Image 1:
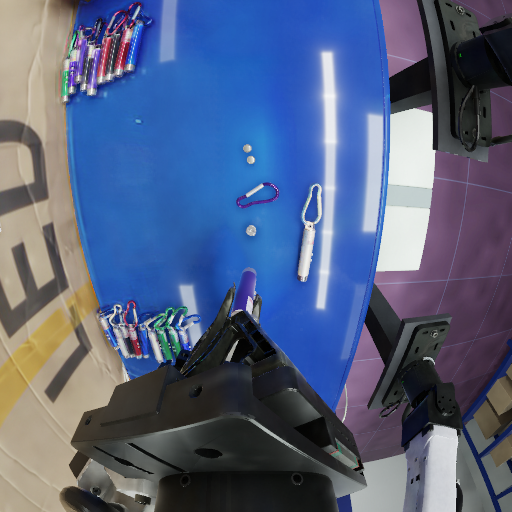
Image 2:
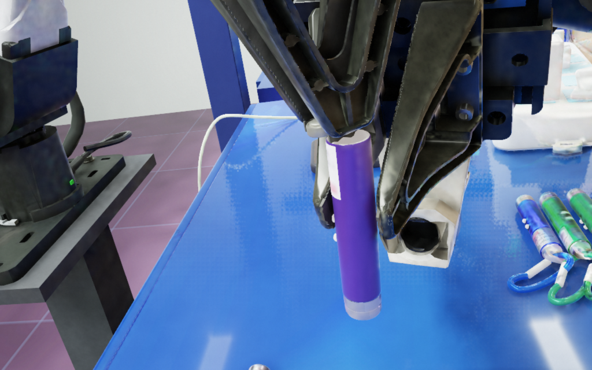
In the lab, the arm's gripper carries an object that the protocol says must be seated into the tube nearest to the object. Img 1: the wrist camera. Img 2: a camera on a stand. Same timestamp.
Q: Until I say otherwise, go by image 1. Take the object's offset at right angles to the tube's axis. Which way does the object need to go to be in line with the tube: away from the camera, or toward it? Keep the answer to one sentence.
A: It needs to go away from the camera.
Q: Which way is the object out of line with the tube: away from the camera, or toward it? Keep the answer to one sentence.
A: It is out of line toward the camera.
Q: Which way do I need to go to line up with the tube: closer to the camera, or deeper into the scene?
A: Deeper into the scene.
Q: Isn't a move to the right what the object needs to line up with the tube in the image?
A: No
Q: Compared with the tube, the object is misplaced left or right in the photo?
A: Right
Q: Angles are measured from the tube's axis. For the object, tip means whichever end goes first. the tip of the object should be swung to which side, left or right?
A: right
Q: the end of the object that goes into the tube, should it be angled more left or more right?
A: right
